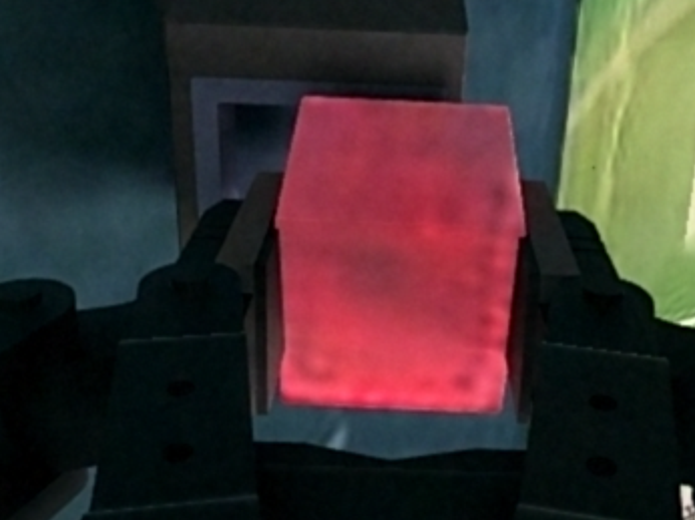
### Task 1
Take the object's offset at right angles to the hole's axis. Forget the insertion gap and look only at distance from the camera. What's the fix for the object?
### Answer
Move it away from the camera.

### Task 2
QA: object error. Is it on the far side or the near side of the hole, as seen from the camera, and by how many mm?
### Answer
Near side, 6.9 mm

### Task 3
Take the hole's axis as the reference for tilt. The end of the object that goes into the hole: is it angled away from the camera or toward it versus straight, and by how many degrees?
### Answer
Toward the camera, 6°

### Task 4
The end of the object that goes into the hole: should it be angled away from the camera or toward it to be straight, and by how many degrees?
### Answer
Away from the camera, 6°

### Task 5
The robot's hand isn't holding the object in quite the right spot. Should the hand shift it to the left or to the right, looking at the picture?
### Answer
It should shift it to the left.
